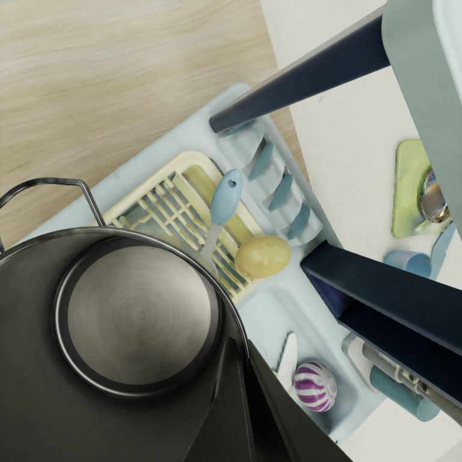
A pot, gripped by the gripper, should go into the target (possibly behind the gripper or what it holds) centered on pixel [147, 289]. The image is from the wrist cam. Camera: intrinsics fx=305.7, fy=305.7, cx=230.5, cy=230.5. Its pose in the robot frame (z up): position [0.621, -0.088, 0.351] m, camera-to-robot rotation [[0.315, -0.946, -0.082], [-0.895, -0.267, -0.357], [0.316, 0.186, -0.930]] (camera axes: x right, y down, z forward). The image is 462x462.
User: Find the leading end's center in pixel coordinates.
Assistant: (141, 315)
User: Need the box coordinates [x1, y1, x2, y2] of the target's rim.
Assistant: [3, 168, 260, 399]
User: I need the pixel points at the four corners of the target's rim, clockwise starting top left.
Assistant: (3, 308), (175, 168), (260, 274), (122, 399)
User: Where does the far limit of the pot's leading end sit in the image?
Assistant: (149, 397)
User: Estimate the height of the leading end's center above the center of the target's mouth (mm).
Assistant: 80
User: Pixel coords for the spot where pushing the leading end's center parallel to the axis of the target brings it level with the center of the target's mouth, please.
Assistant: (136, 269)
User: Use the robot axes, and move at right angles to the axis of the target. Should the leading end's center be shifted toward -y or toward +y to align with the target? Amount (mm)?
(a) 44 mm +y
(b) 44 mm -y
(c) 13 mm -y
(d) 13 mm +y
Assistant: c
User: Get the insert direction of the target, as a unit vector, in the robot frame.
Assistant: [0.00, 0.00, -1.00]
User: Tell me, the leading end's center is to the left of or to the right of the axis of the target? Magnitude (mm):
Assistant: 6 mm left
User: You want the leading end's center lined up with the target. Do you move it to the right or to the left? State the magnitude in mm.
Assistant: 6 mm right
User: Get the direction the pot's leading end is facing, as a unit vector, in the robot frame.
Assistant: [-0.10, -0.26, -0.96]
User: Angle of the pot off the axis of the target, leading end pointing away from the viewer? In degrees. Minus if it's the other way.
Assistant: 12
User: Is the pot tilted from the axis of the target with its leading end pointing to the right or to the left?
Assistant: Right
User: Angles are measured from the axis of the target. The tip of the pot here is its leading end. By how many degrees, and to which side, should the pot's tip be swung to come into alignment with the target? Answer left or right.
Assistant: 11 degrees, left
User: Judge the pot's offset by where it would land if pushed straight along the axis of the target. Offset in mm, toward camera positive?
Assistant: 17 mm
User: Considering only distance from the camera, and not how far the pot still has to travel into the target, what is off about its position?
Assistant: It is too close to the camera
